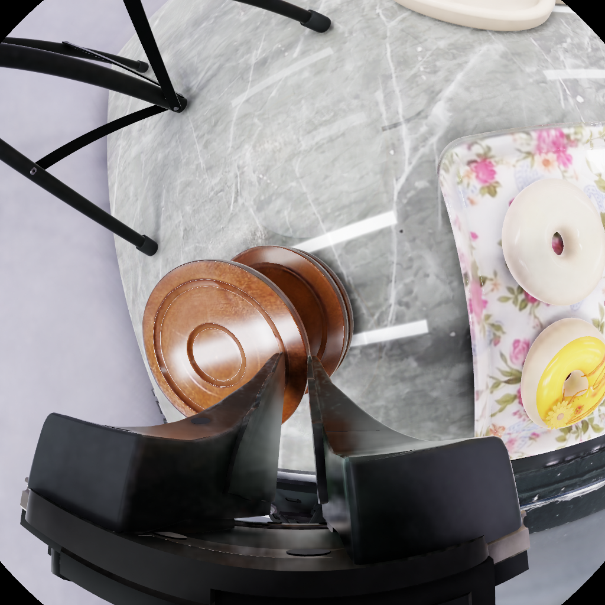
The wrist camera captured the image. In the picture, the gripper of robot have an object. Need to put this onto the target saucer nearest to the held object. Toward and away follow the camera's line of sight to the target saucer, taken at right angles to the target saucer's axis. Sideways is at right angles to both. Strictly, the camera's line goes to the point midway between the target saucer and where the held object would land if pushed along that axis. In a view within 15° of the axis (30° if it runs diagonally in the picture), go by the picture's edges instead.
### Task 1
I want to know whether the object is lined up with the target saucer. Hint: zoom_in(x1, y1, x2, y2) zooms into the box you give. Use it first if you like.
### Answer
zoom_in(90, 220, 390, 520)
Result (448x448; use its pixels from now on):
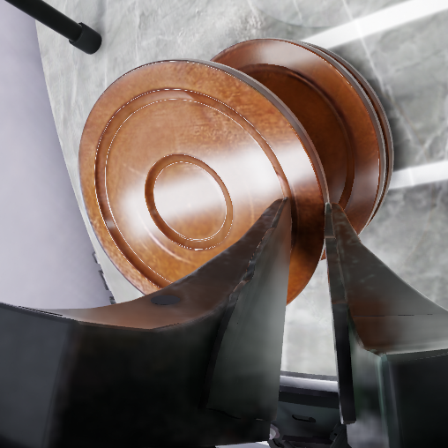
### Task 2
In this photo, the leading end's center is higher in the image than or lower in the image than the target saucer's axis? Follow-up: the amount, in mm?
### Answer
2.2 mm lower
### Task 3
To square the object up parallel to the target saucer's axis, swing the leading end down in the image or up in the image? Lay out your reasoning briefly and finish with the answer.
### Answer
Leading end at [195, 196]
10 mm back along its center line: [184, 205]
If it were straight, that would be at [179, 204]
The difference has a component of 2.8 px down in the image
At about 2.57 px/mm, that's 2.8 / 2.57 = 1.1 mm
Its back end leans asin(1.1 / 10) = 6° that way, so its leading end points up in the image
Answer: down
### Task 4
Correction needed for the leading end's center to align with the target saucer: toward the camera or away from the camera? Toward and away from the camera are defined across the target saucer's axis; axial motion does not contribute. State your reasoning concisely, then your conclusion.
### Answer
Leading end at [195, 196], target saucer at [265, 158]
Gap along the axis ≈ 41.2 mm
Pushed straight on, it lands at [251, 170]
Its miss has a component of 17.6 px away from the camera
Scale that way ≈ 1.65 px/mm
Offset = 17.6 / 1.65 = 10.7 mm
Answer: toward
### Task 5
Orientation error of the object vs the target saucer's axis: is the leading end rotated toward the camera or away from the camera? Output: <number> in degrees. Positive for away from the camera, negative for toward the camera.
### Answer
11
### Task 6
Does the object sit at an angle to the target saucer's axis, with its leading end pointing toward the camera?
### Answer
no
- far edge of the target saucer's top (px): [191, 193]
